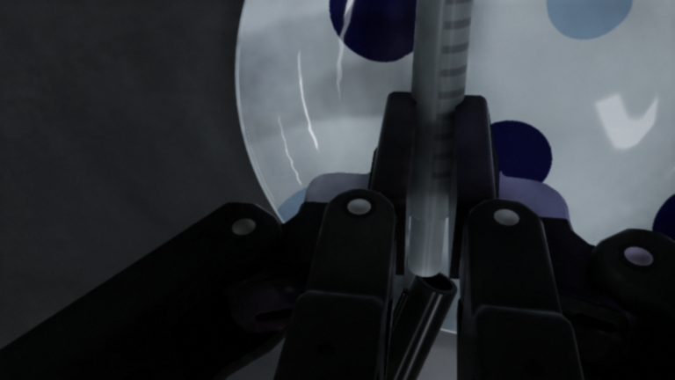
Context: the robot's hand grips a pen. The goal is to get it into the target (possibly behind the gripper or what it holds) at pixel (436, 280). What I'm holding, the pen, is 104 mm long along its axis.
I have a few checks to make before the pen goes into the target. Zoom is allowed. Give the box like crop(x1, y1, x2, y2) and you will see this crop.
crop(330, 190, 490, 350)
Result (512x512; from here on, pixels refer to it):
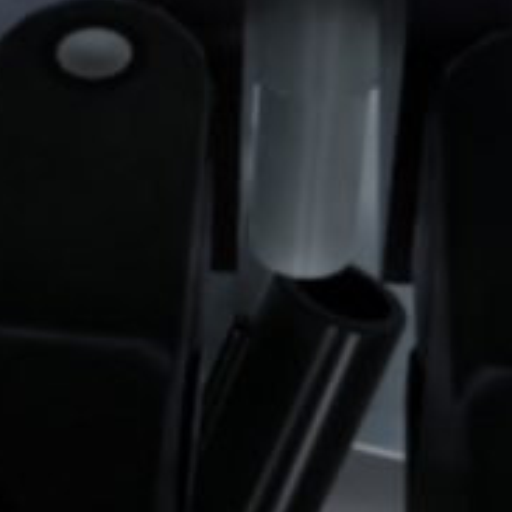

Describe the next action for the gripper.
Swing the pen's tail end 15° right and 16° away from the camera, pivoting on its leading end. Shift the pen 4.5 mm right and 6.8 mm away from the camera. Then guide it straight in.

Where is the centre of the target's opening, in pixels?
x=341, y=290

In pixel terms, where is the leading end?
x=302, y=244

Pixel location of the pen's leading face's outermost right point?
x=353, y=256

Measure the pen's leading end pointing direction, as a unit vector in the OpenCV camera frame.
[0.02, 0.85, 0.52]

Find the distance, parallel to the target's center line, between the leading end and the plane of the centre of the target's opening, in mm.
5.5 mm

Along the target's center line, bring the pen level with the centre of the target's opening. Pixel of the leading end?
x=277, y=299

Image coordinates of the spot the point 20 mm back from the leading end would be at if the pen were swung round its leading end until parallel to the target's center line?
x=395, y=30

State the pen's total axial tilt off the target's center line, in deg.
21°
